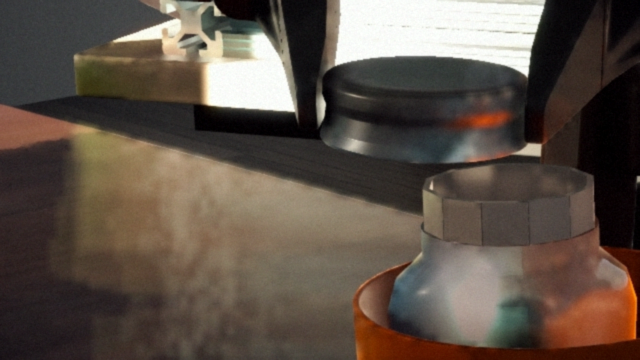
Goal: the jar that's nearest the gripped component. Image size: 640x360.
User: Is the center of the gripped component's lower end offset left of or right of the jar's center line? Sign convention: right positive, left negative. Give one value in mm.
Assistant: -16.8
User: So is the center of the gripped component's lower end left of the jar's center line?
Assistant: Yes
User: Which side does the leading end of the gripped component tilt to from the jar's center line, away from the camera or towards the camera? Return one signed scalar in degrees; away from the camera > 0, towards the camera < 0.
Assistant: 1.5
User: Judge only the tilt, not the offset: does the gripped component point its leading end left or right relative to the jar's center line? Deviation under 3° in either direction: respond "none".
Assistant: Left
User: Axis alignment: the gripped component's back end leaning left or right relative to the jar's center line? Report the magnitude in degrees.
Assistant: Right, 3.7°
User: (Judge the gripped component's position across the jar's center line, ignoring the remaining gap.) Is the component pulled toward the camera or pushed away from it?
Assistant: pulled
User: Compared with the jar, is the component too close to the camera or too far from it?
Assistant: Too close
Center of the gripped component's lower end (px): (424, 138)
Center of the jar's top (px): (508, 182)
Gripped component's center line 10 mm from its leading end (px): (425, 89)
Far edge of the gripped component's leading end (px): (425, 114)
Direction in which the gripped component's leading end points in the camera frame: [-0.01, 0.97, 0.26]
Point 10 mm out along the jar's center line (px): (507, 135)
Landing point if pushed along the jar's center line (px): (426, 197)
